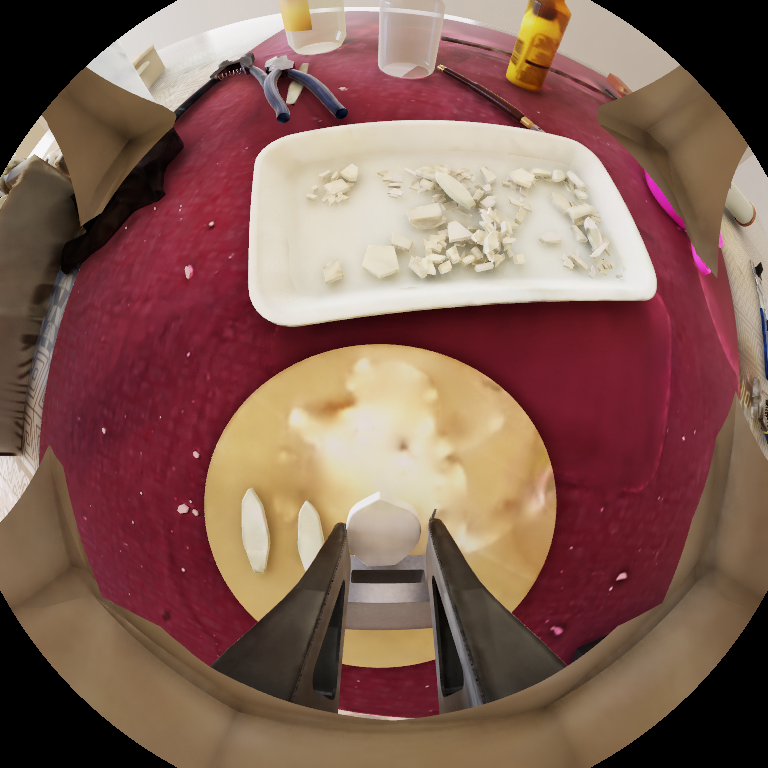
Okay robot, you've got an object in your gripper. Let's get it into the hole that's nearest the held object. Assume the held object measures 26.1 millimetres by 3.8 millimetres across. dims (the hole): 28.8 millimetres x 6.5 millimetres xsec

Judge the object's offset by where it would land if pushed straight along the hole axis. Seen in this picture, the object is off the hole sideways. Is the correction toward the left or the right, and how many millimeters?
Toward the right, 3.3 mm

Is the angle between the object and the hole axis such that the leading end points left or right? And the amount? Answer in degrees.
0.0°

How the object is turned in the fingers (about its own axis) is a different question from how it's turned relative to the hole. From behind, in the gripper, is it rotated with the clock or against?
against

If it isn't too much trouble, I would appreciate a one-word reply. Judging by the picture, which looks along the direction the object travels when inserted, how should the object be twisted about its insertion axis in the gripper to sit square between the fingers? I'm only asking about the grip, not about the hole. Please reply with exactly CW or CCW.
CW

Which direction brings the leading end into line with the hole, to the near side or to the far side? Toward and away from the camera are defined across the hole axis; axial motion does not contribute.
Near side
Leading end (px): [380, 563]
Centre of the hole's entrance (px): [388, 576]
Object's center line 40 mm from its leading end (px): [383, 497]
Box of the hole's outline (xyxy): [350, 568, 425, 582]
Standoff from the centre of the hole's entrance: 2.0 mm
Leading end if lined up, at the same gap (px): [388, 574]
